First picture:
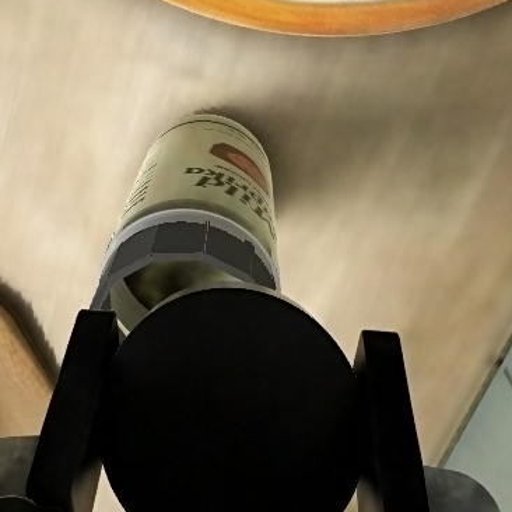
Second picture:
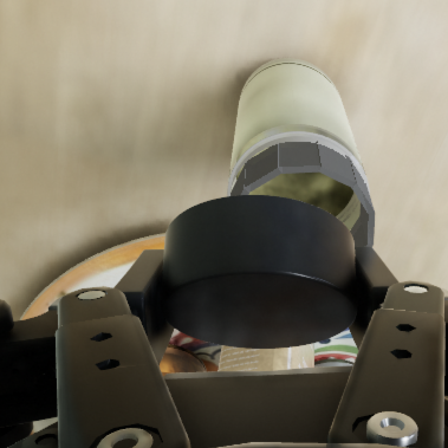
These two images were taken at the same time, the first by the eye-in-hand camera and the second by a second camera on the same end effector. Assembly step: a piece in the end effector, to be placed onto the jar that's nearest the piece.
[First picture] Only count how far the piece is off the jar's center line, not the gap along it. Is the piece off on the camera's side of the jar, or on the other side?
the other side
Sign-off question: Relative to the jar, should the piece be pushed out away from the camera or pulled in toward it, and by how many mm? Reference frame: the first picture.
In toward the camera, 3.9 mm
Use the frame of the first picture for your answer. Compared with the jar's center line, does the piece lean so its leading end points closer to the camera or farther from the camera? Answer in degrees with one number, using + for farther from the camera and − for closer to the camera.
27
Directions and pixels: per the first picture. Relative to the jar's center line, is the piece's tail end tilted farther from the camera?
no
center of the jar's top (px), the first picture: (181, 338)
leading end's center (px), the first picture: (231, 401)
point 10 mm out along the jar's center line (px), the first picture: (177, 365)
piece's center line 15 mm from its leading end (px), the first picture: (231, 418)
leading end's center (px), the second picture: (262, 248)
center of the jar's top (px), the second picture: (303, 233)
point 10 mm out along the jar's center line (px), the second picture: (304, 252)
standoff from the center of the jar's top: 15.1 mm
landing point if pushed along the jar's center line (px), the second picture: (262, 219)
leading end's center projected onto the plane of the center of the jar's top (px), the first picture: (233, 358)
